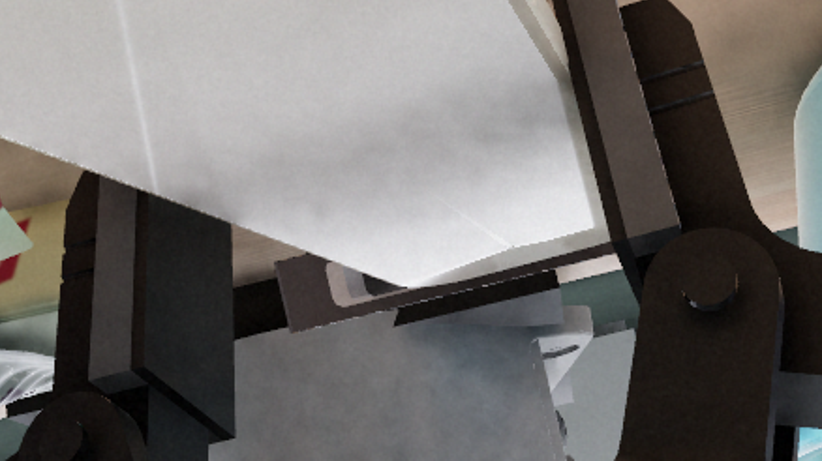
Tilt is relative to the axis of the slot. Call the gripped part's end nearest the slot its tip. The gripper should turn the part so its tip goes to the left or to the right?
So the tip goes to the left.
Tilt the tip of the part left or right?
Left
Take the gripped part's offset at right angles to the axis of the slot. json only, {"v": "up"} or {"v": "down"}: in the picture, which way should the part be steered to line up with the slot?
{"v": "down"}
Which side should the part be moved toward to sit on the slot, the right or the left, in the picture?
left
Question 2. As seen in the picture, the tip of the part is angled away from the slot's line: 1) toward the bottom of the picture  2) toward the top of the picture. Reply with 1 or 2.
1
